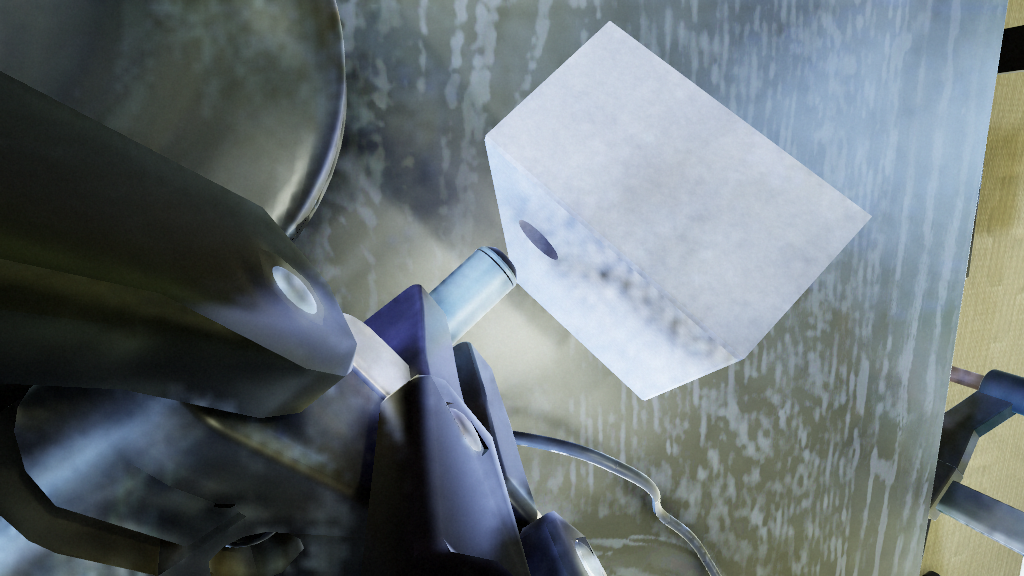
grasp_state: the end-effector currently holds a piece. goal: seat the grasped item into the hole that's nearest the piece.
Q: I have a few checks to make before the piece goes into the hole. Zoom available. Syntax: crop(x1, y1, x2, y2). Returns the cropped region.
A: crop(360, 150, 580, 370)
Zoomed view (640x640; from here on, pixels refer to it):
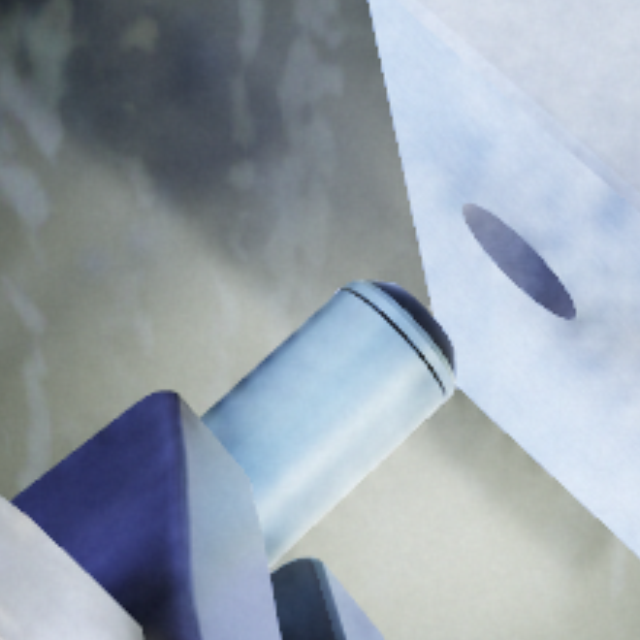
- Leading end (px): [425, 315]
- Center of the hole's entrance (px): [518, 262]
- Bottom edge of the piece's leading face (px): [472, 365]
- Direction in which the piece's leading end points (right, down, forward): [0.71, -0.67, 0.21]
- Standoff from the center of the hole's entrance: 7.5 mm
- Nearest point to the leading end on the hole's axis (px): [435, 343]
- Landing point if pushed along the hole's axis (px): [511, 230]
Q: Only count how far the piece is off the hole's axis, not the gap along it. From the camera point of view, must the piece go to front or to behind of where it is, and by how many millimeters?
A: To behind, 4.3 mm
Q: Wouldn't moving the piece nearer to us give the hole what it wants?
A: No
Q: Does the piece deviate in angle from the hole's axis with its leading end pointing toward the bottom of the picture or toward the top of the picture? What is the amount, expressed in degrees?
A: 1 deg down
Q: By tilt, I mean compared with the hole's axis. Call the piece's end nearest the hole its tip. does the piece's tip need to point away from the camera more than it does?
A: no
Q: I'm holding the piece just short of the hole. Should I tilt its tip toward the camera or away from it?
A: Toward the camera.
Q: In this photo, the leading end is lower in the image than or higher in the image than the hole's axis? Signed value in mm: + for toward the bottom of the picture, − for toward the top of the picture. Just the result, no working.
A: -1.7
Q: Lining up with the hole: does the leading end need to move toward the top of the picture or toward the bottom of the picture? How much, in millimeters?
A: 1.7 mm down
